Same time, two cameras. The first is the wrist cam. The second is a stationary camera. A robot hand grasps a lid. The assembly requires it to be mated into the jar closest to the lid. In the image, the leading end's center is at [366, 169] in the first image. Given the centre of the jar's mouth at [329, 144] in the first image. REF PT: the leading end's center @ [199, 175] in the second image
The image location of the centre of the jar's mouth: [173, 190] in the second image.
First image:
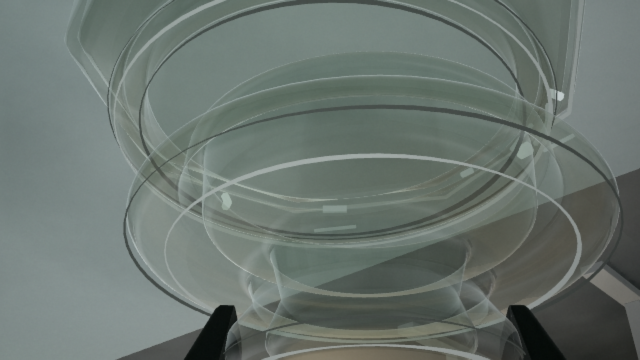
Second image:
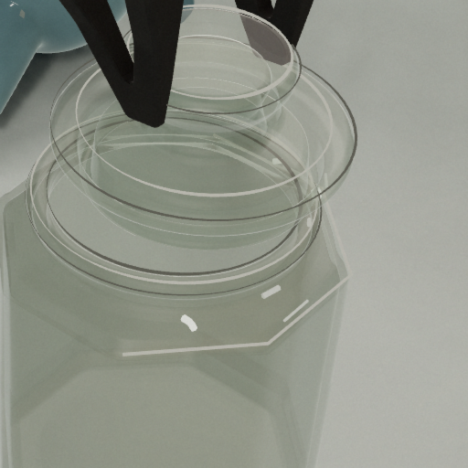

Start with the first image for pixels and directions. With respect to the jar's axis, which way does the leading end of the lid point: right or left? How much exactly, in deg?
0.9 degrees right
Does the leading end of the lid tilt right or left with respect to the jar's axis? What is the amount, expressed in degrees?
0.9 degrees right
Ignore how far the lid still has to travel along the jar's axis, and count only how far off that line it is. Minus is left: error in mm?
7.7 mm
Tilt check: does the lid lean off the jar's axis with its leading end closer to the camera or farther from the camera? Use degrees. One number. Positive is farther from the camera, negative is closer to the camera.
-0.9
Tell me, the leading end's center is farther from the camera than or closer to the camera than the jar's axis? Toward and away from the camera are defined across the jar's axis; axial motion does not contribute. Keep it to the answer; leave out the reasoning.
Farther
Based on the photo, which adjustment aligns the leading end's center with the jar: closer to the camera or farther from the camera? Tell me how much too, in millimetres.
3.5 mm closer
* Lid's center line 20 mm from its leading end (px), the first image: [368, 251]
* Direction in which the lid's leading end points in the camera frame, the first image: [0.01, -0.84, 0.54]
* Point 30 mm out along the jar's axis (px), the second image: [179, 114]
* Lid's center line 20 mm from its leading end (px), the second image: [203, 126]
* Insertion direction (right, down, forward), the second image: [-0.09, 0.77, 0.63]
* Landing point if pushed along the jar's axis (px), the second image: [197, 187]
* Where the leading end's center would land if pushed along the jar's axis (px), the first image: [365, 152]
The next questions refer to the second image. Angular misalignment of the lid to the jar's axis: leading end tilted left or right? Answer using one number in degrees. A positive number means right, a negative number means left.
0.0
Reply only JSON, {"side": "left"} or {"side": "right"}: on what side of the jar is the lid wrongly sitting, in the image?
{"side": "right"}
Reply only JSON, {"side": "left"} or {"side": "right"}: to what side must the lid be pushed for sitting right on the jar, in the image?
{"side": "left"}
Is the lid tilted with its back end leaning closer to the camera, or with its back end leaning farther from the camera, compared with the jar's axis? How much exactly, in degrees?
1.2 degrees closer
